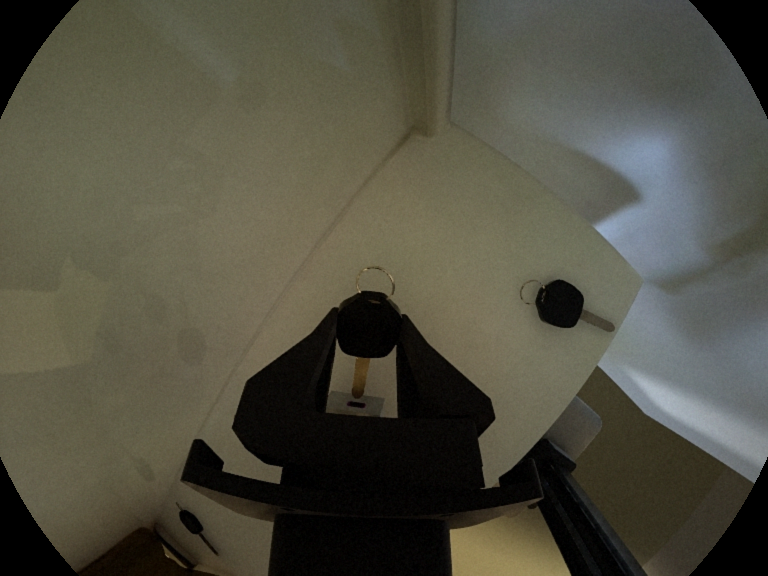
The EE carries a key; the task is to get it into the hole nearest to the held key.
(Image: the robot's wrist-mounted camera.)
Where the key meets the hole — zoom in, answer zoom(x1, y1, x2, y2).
zoom(310, 330, 410, 430)
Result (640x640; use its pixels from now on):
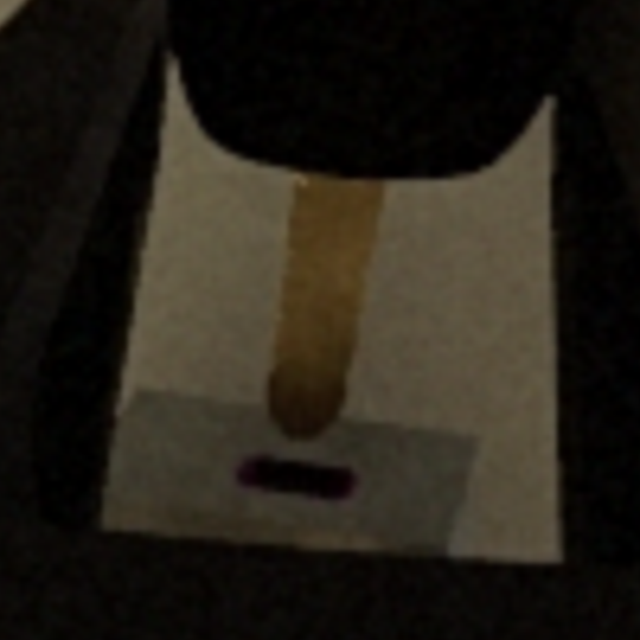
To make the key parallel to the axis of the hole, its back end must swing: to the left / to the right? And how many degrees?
Left, 6.8°
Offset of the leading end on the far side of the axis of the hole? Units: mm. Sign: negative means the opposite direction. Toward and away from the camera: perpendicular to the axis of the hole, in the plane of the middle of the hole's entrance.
2.3
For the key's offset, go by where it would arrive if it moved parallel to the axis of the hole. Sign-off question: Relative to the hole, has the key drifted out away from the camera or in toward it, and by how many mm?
Out away from the camera, 2.3 mm
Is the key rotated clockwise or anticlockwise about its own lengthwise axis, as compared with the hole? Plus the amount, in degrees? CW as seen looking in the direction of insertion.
Unclear from this view: probably between 8.0° anticlockwise and 39.0° anticlockwise. A closer look or another angle would help.
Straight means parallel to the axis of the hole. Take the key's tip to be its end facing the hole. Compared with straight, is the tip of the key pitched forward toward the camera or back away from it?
The tip is pitched back away from the camera.
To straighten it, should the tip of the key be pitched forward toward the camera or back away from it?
The tip should be pitched forward toward the camera.
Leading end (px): (299, 434)
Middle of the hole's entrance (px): (295, 477)
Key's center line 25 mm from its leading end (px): (327, 261)
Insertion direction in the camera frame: [-0.03, 0.96, 0.28]
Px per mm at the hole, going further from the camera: 6.2
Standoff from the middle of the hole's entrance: 3.9 mm
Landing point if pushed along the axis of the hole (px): (300, 463)
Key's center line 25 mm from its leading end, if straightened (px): (294, 226)
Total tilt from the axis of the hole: 13.7°
